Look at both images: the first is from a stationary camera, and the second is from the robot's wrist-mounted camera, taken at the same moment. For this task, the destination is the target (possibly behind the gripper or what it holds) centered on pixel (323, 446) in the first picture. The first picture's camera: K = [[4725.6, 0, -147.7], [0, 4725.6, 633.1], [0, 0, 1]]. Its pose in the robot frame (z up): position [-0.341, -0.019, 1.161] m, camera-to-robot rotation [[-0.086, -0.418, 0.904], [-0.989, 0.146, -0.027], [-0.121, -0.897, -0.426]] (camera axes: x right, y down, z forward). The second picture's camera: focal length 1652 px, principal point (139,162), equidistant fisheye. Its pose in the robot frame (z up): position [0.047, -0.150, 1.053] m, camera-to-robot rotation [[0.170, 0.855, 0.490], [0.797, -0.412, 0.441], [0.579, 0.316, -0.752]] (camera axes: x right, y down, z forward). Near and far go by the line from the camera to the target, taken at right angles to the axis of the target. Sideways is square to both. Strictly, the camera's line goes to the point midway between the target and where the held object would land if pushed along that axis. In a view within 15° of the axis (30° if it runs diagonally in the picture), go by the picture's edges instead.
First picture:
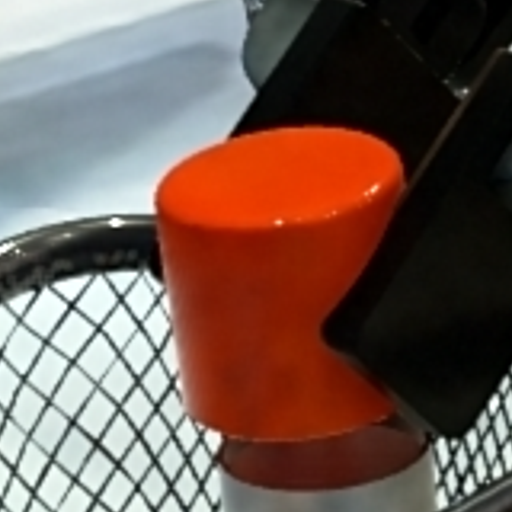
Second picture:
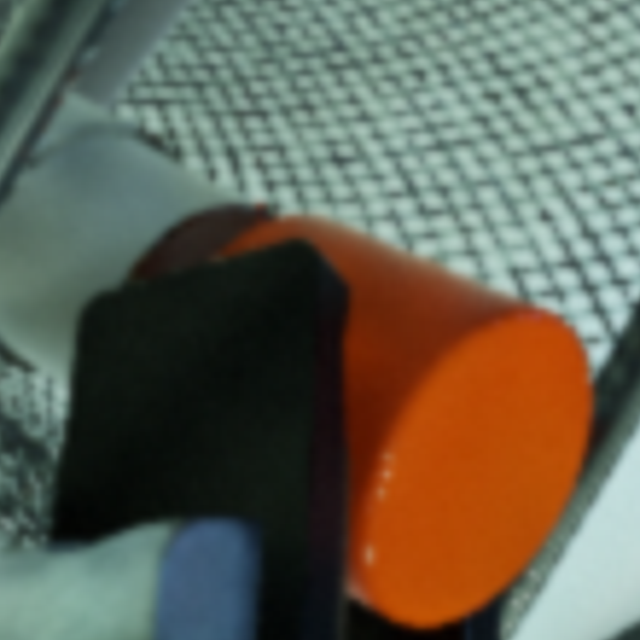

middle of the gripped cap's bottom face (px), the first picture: (305,385)
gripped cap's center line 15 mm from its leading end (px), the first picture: (288,261)
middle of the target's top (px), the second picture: (207,329)
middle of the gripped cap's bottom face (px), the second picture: (270,362)
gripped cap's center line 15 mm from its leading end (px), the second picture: (395,426)
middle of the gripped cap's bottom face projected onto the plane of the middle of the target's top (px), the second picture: (220,331)
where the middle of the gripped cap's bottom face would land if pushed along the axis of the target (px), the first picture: (310,444)
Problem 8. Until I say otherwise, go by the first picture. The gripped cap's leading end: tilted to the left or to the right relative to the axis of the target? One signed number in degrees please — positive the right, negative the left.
3
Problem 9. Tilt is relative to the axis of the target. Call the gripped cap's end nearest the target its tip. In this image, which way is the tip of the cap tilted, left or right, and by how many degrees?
Right, 3 degrees
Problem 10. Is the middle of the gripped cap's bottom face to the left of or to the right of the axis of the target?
left
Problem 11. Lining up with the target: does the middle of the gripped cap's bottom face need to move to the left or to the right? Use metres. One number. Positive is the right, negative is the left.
0.001
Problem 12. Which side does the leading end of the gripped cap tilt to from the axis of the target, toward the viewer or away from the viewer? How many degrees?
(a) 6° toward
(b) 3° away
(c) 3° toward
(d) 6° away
b
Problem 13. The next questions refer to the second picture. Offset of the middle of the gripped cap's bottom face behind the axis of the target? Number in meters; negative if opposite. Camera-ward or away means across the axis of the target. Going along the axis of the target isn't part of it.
0.002
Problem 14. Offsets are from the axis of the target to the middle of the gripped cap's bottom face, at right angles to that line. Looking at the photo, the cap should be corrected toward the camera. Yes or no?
Yes
